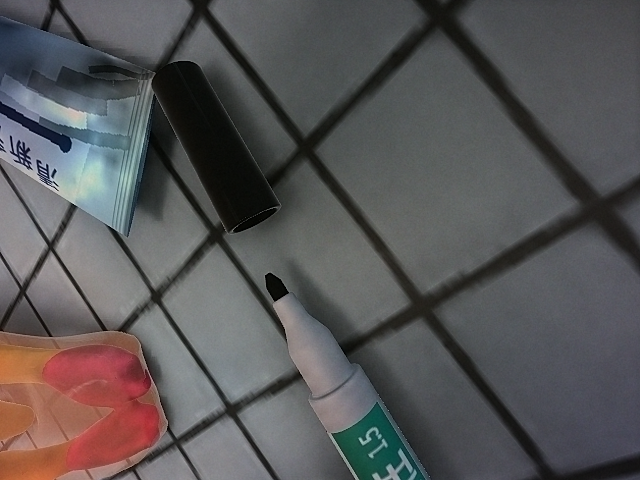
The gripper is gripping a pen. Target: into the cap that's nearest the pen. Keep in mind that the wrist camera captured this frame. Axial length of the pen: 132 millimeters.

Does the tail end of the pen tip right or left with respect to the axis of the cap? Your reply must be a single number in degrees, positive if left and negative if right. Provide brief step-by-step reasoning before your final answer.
Leading end at (267, 273)
50 mm back along its center line: (374, 448)
If it were straight, that would be at (363, 448)
The difference has a component of 9.8 px right
At about 4.12 px/mm, that's 9.8 / 4.12 = 2.4 mm
Its tail end leans asin(2.4 / 50) = 3° that way, so its leading end points left
=> -3

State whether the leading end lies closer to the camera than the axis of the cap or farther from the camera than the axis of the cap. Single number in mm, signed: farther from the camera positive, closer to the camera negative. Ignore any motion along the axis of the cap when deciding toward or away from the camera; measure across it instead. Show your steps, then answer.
Leading end at (267, 273), cap at (255, 220)
Gap along the axis ≈ 13.1 mm
Pushed straight in, it lands at (242, 229)
Its miss has a component of 1.7 px farther from the camera
Scale that way ≈ 0.66 px/mm
Offset = 1.7 / 0.66 = 2.6 mm
=> 2.6

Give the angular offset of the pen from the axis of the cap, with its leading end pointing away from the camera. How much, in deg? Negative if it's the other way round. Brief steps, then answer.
Leading end at (267, 273)
50 mm back along its center line: (374, 448)
If it were straight, that would be at (363, 448)
The difference has a component of 6.6 px closer to the camera
At about 2.31 px/mm, that's 6.6 / 2.31 = 2.9 mm
Its tail end leans asin(2.9 / 50) = 3° that way, so its leading end points farther from the camera
=> 3
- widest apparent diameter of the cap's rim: 48 px
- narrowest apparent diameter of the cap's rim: 8 px
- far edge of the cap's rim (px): (256, 224)
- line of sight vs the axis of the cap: 80 degrees
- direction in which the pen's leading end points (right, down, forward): [-0.53, -0.84, 0.08]
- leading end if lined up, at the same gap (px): (280, 266)
